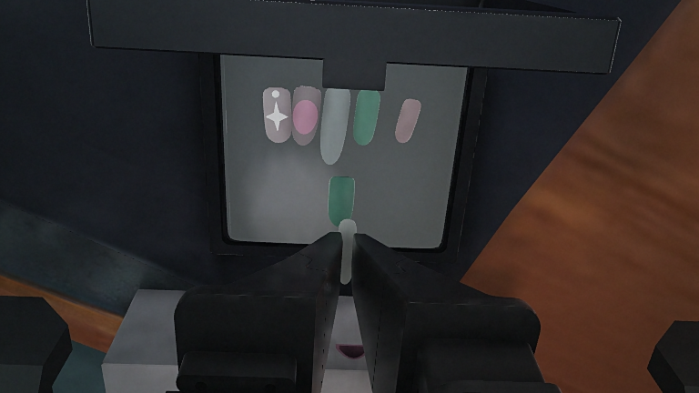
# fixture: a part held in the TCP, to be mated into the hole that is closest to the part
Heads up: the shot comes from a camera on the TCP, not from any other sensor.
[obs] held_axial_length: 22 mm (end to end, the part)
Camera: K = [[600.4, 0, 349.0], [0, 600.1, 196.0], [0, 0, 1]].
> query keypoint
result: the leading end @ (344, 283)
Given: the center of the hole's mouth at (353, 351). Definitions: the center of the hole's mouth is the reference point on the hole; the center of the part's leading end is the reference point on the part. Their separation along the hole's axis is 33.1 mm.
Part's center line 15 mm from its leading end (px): (347, 239)
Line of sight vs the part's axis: 70 degrees
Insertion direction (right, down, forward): [-0.06, 0.89, 0.46]
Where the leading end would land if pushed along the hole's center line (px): (339, 360)
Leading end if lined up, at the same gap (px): (359, 276)
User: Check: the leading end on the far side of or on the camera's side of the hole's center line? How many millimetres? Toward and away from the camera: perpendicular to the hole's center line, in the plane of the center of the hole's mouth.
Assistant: 4.8 mm to the camera's side
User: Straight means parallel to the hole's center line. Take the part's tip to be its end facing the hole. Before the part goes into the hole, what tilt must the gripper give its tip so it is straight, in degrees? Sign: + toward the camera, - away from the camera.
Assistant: -16°
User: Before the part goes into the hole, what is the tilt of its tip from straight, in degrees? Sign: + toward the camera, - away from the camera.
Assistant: +16°
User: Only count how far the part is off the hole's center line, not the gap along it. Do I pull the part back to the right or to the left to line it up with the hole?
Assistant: right
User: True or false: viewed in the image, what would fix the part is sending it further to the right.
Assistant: True
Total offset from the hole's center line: 6.7 mm
